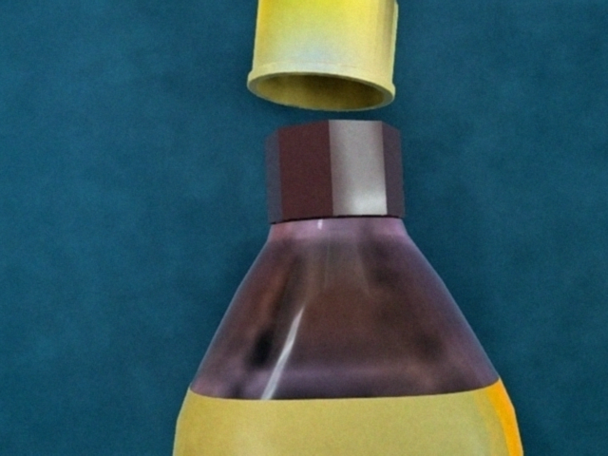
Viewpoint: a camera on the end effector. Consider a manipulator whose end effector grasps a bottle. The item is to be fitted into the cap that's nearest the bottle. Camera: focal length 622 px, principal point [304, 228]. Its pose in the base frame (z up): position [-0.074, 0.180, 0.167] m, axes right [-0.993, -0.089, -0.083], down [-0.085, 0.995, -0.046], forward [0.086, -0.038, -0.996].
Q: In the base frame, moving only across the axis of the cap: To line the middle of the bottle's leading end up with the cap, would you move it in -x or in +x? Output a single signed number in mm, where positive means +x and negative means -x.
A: 3.9
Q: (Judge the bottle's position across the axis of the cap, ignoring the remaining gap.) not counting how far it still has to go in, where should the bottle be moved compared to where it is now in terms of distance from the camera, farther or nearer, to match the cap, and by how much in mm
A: farther, 12.0 mm
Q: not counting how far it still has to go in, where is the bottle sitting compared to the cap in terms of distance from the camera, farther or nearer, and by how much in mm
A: nearer, 12.0 mm
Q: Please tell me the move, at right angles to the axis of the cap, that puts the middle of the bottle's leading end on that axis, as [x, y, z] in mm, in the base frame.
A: [3.9, 0.0, -11.7]
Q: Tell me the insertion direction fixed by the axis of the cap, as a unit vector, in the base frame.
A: [0.00, -1.00, 0.00]
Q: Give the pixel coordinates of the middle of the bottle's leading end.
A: [331, 134]
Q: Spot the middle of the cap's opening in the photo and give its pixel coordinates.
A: [320, 93]
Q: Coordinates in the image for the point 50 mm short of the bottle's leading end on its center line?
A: [343, 385]
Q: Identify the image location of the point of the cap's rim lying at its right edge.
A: [385, 99]
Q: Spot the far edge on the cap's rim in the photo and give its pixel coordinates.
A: [319, 108]
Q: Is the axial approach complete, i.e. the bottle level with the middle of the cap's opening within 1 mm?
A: no
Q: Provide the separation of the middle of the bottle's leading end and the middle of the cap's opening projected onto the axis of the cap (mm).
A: 11.1 mm
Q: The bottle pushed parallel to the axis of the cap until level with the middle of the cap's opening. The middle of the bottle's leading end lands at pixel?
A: [336, 80]
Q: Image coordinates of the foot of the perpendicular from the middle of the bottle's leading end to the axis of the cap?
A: [316, 143]
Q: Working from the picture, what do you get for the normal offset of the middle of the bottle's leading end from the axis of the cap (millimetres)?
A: 12.4 mm
